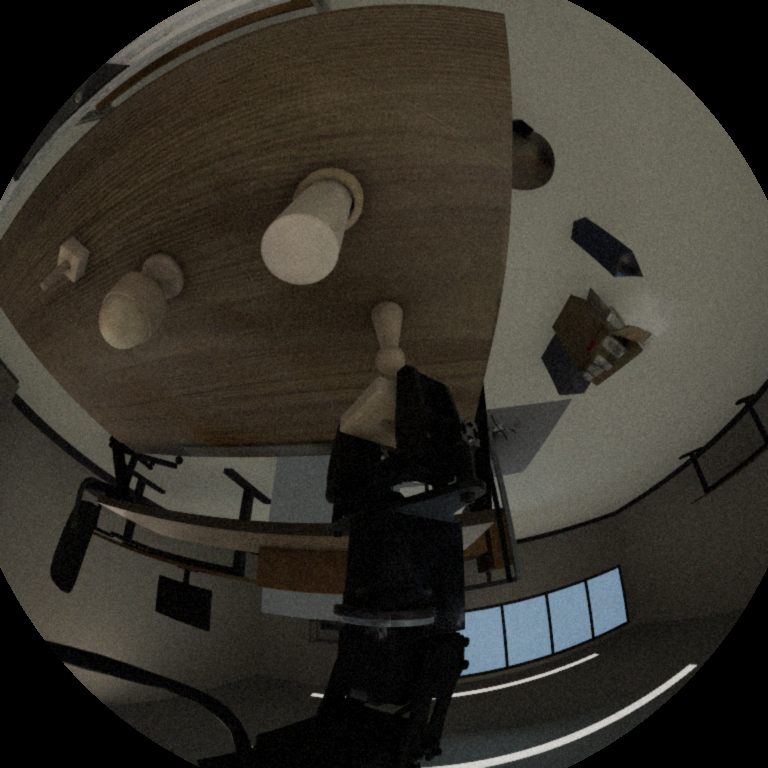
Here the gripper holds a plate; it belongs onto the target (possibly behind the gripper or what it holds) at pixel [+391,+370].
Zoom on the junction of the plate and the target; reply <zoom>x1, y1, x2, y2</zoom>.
<zoom>310, 340, 460, 490</zoom>
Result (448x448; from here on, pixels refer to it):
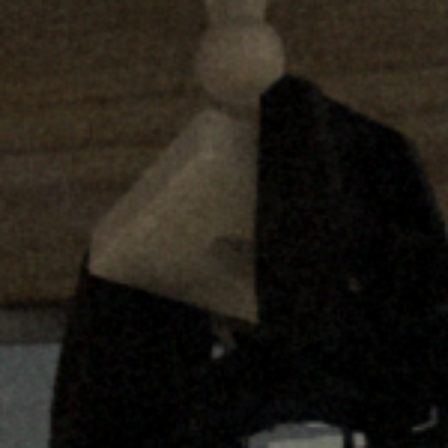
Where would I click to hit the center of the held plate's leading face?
(253, 211)
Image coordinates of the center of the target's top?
(242, 90)
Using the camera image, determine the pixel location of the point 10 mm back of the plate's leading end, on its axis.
(253, 257)
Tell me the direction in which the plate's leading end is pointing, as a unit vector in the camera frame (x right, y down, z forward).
[0.02, -0.77, 0.63]
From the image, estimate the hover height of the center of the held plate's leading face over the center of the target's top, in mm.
36.4 mm
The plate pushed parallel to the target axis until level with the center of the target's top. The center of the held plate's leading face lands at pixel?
(243, 68)
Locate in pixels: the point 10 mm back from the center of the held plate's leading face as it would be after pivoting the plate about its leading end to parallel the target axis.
(256, 257)
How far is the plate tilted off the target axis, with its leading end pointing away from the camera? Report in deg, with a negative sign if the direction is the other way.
-1.1
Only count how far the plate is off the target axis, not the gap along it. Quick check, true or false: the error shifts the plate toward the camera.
True
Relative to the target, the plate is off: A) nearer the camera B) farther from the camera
A
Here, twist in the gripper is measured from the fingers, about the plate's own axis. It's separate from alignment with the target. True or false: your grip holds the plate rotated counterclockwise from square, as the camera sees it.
True
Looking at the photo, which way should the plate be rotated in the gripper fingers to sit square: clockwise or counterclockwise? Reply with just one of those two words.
clockwise
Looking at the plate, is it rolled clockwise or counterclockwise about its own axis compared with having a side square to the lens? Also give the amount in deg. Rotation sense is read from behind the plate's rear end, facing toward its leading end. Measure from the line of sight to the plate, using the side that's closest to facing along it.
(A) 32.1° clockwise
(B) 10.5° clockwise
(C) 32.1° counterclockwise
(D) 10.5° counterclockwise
A
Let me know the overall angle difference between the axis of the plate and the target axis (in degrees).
3.6°
